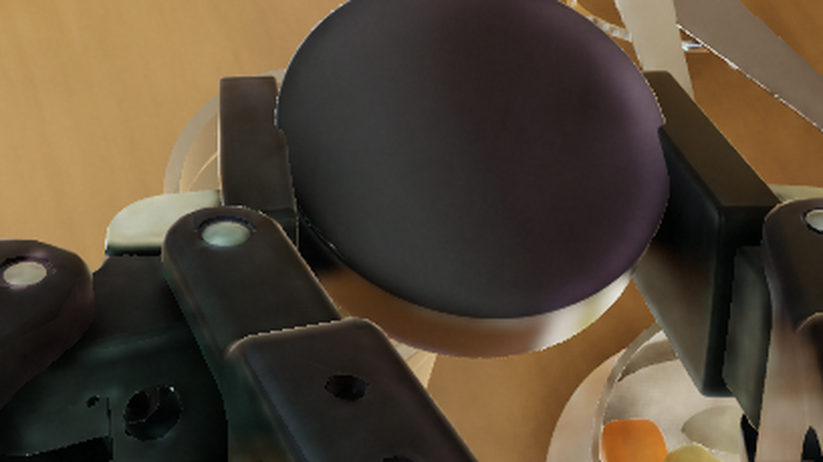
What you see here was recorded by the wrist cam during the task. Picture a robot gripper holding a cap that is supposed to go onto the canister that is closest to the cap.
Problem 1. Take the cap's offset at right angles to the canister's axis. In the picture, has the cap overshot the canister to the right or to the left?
It has overshot to the right.
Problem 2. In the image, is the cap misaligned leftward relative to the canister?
No
